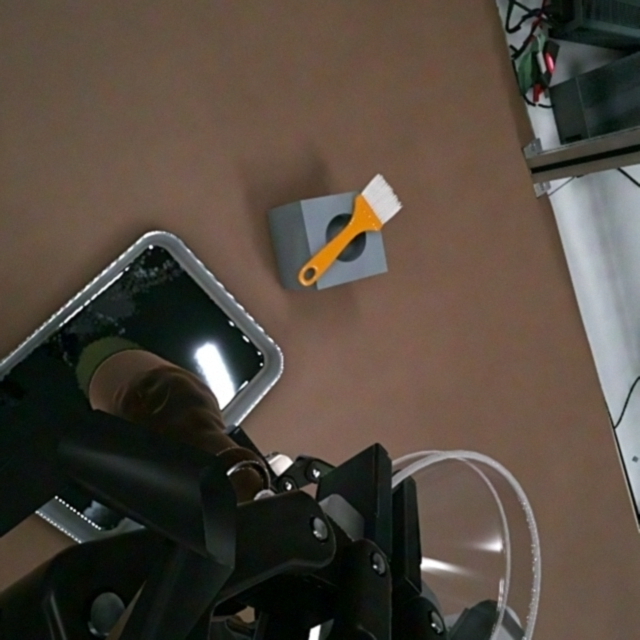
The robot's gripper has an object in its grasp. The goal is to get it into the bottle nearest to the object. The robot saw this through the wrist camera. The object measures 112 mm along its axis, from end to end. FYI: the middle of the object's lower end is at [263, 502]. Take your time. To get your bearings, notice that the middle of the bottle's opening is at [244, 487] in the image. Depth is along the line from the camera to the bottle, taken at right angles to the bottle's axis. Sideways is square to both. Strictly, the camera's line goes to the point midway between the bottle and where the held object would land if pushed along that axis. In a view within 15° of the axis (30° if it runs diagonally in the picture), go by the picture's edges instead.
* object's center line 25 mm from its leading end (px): [291, 520]
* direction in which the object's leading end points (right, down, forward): [-0.57, -0.03, 0.82]
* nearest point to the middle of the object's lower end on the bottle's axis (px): [262, 503]
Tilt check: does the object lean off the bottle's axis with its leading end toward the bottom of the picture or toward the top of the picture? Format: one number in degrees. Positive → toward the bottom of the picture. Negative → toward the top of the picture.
5
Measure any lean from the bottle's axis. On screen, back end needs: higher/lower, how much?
Lower, 5°
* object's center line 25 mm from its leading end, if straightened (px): [287, 523]
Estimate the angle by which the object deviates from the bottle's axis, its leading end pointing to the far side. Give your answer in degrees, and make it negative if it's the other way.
-2
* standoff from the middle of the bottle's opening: 22.3 mm
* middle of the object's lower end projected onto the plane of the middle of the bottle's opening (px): [246, 486]
